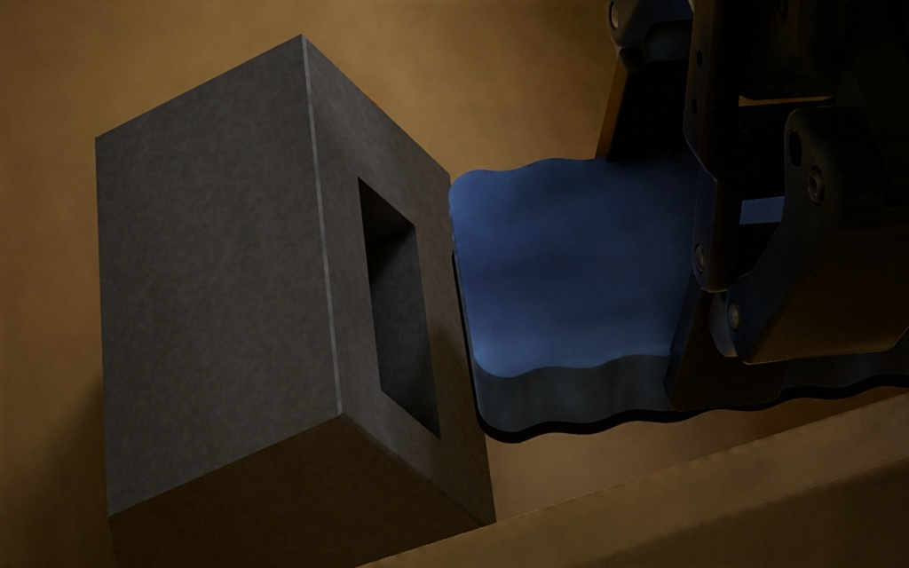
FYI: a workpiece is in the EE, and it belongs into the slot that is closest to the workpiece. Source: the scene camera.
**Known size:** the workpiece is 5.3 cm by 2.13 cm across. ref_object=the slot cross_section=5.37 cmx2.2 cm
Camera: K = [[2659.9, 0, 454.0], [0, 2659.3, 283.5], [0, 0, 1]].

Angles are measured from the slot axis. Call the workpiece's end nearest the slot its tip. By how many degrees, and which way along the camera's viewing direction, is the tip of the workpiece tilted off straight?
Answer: 23° toward the camera

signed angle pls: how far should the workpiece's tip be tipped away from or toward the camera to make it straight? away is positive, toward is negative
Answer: +23°

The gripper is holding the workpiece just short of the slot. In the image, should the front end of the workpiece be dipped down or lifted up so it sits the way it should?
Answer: down

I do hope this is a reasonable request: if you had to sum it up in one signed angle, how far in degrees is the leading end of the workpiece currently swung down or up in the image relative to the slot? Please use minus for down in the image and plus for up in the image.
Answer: +16°

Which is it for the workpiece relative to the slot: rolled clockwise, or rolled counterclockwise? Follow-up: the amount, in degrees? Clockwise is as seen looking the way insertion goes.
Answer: 1 degree clockwise

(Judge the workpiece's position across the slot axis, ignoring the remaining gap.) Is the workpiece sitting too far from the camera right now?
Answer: No

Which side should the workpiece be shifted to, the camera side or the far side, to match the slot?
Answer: The far side, 7.7 mm.
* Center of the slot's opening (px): (398, 305)
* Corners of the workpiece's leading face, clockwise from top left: (442, 183), (472, 371), (479, 436), (450, 251)
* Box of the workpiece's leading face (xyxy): [442, 183, 479, 436]
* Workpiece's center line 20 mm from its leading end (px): (562, 294)
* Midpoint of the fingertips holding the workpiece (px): (680, 294)
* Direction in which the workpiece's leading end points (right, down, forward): [-0.99, 0.14, -0.02]
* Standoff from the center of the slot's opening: 14.8 mm
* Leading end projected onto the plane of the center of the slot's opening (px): (396, 337)
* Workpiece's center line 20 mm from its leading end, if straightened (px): (549, 268)
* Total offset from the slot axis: 9.5 mm
